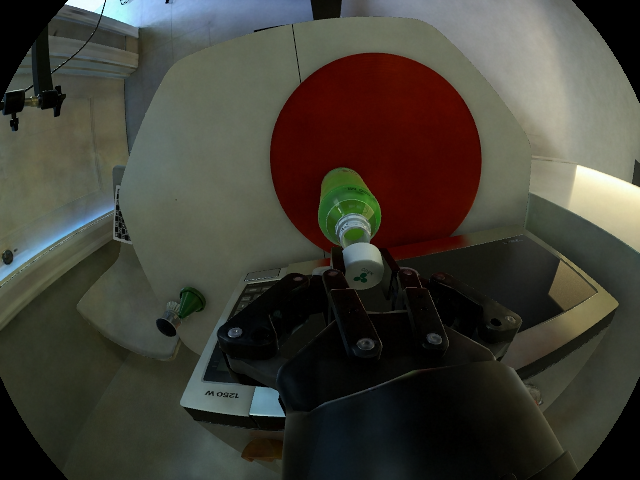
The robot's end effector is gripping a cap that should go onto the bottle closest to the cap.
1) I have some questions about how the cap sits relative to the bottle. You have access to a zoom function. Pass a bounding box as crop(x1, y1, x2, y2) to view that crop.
crop(310, 190, 410, 290)
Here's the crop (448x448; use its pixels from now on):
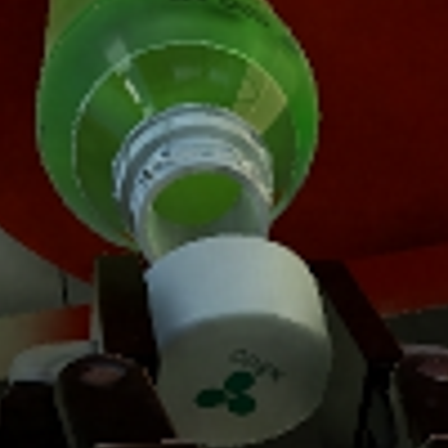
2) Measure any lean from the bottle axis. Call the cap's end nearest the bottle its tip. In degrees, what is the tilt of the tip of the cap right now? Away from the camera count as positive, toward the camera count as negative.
-13.6°
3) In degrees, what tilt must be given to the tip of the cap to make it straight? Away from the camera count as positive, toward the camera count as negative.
+13.6°
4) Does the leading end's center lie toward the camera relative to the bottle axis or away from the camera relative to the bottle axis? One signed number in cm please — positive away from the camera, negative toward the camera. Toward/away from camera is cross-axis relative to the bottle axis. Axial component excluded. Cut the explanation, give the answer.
0.00
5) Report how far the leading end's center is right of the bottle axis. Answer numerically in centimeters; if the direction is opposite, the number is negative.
0.03
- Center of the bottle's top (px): [203, 225]
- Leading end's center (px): [223, 305]
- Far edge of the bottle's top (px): [217, 284]
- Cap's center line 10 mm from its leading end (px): [230, 350]
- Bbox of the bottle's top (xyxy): [136, 162, 270, 284]
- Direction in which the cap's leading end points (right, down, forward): [0.01, -0.62, 0.78]
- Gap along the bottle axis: 3.00 cm
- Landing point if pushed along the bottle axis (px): [204, 224]
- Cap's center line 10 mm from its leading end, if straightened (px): [230, 337]
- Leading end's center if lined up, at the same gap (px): [221, 305]
